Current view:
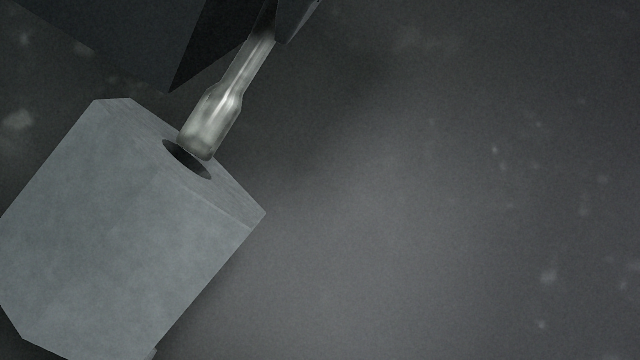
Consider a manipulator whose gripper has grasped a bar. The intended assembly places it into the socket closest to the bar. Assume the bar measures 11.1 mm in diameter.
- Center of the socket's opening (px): (186, 159)
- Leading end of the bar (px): (190, 152)
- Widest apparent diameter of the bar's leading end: 41 px
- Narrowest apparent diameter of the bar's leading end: 0 px
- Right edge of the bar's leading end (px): (208, 163)
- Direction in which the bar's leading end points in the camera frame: [-0.52, 0.85, -0.06]
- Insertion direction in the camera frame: [-0.64, 0.76, 0.12]
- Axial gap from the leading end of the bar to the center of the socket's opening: 2 mm
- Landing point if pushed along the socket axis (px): (185, 158)
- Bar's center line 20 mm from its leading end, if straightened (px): (236, 96)
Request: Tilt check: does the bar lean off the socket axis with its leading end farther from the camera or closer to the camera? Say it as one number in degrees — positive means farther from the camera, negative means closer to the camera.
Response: -12
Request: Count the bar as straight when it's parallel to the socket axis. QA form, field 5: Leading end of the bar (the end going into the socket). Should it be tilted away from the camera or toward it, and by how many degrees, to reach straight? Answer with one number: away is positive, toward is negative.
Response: 12°
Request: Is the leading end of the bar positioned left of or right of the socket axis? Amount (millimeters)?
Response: 0 mm
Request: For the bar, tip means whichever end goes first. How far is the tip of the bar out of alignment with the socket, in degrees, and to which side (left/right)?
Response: 7 degrees, right
